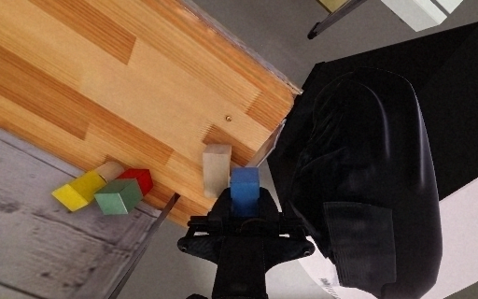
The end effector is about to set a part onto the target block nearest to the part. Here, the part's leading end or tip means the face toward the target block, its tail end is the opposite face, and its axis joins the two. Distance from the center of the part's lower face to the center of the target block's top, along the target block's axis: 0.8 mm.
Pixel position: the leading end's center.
(246, 189)
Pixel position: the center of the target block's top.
(215, 177)
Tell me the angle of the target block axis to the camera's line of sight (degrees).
35 degrees
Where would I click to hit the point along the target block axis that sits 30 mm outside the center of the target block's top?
(209, 194)
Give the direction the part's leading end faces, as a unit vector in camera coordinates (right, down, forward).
[0.07, -0.38, 0.92]
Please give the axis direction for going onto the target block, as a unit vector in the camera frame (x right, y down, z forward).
[0.06, -0.39, 0.92]
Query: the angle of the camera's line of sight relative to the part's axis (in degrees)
37 degrees
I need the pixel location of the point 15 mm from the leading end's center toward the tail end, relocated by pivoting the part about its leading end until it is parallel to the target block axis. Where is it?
(246, 198)
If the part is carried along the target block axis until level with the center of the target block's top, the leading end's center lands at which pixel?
(246, 189)
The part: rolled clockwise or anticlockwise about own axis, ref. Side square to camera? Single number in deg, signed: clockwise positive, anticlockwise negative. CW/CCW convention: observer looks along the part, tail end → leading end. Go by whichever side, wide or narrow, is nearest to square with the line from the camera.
-4
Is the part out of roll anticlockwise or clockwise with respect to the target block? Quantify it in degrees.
anticlockwise, 6 degrees
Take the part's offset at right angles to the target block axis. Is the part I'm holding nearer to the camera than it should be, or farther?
It's farther than it should be.
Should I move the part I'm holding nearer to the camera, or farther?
I should move it nearer.
